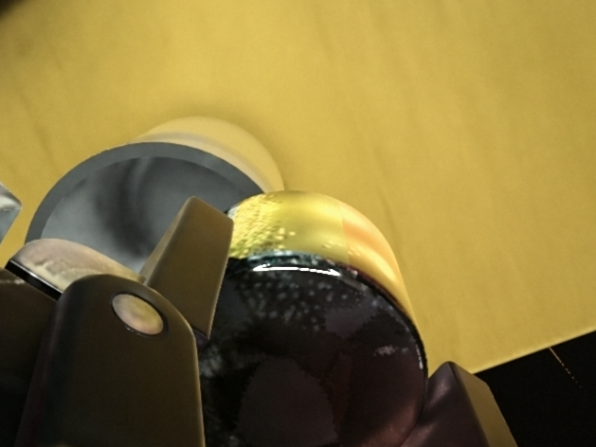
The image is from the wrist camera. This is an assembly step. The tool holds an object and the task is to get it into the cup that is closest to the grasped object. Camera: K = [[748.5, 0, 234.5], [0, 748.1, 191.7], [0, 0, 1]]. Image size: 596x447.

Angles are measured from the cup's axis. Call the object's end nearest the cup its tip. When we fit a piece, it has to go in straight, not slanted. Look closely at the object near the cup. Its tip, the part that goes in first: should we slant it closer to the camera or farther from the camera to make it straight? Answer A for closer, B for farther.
B
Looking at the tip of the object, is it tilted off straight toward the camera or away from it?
Toward
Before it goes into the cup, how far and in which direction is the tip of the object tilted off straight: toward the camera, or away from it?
5° toward the camera
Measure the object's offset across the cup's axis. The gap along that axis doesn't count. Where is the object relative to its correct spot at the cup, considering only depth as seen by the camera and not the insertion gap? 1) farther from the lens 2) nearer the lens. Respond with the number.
2
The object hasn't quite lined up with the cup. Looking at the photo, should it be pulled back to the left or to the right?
It should be pulled back to the left.
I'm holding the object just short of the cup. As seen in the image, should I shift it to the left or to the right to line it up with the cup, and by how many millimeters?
To the left, 24.9 mm
